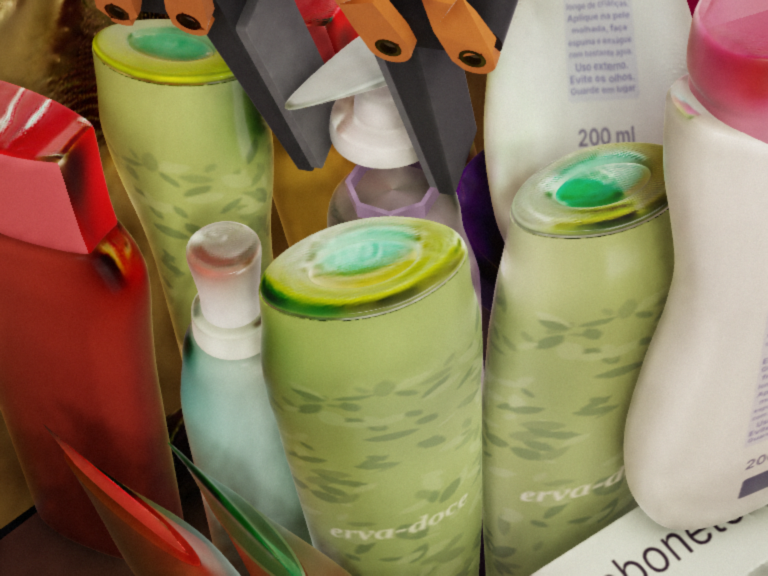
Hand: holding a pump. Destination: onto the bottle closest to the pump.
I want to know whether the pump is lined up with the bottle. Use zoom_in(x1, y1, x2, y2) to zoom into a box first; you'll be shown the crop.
zoom_in(280, 40, 520, 280)
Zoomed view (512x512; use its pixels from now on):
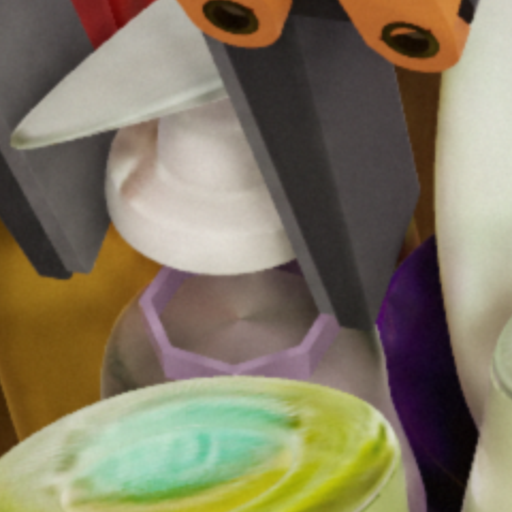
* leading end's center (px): [229, 196]
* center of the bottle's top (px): [240, 300]
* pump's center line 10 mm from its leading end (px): [223, 135]
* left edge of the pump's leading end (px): [106, 208]
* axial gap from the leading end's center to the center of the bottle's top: 17.0 mm
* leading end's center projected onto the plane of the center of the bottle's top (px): [239, 290]
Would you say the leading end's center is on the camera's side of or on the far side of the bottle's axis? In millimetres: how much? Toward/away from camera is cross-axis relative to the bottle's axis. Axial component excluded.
1.7 mm to the far side
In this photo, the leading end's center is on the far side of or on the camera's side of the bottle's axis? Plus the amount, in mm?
1.7 mm to the far side
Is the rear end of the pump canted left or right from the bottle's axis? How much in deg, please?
1° right
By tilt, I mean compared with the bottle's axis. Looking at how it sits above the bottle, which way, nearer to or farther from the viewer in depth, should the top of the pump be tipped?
Toward the viewer
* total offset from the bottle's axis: 1.7 mm
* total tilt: 2°
